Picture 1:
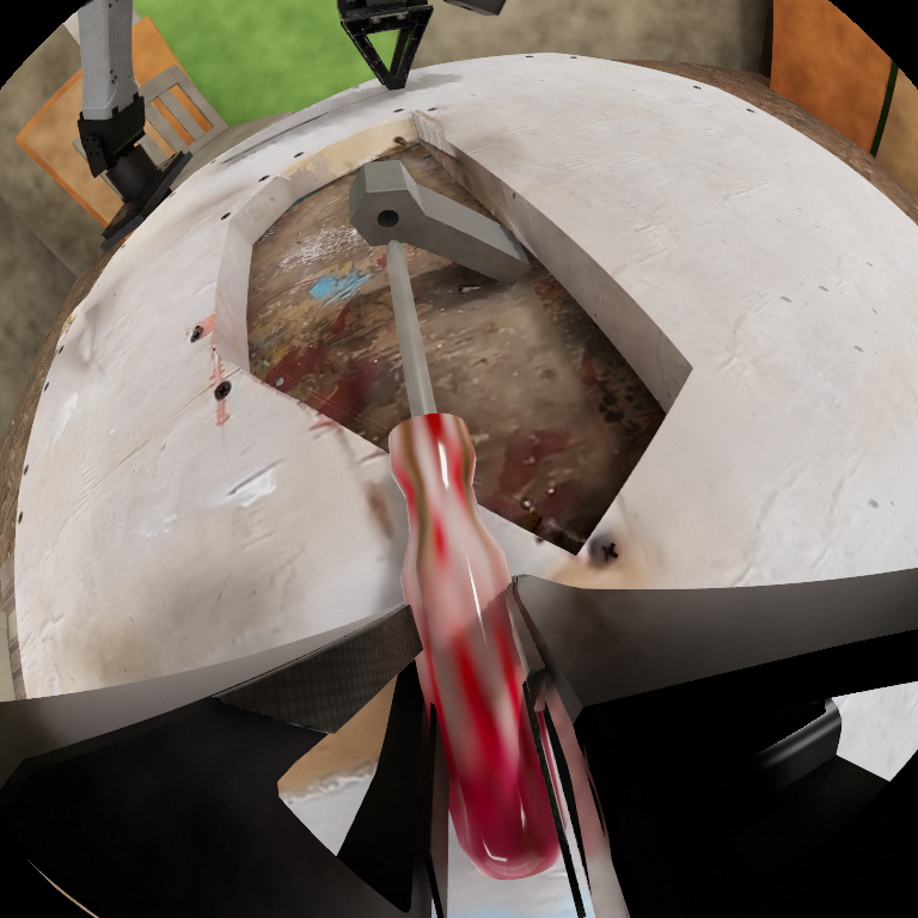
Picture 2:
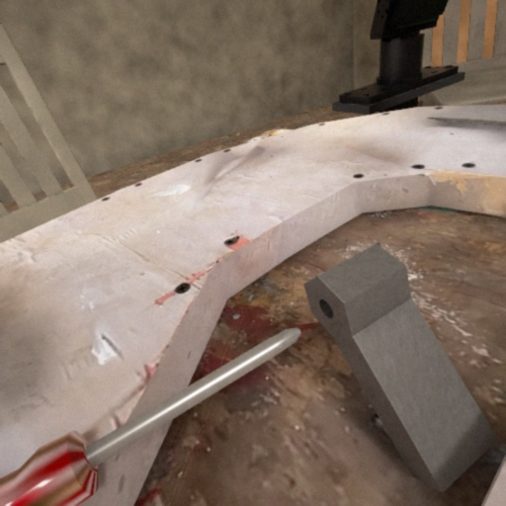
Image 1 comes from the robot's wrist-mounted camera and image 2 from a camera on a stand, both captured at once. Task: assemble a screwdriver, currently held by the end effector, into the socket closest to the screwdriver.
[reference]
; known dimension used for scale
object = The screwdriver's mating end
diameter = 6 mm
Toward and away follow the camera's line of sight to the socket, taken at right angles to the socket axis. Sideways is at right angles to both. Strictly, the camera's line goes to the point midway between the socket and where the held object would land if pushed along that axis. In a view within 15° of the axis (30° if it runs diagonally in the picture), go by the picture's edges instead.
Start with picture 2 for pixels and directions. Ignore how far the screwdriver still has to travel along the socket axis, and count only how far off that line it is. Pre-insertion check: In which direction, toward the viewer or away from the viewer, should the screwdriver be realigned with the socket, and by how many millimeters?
Toward the viewer, 2 mm
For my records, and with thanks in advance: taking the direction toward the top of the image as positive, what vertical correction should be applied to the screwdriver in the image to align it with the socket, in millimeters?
+2 mm
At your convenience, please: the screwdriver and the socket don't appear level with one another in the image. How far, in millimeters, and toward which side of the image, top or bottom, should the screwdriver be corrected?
Toward the top, 2 mm
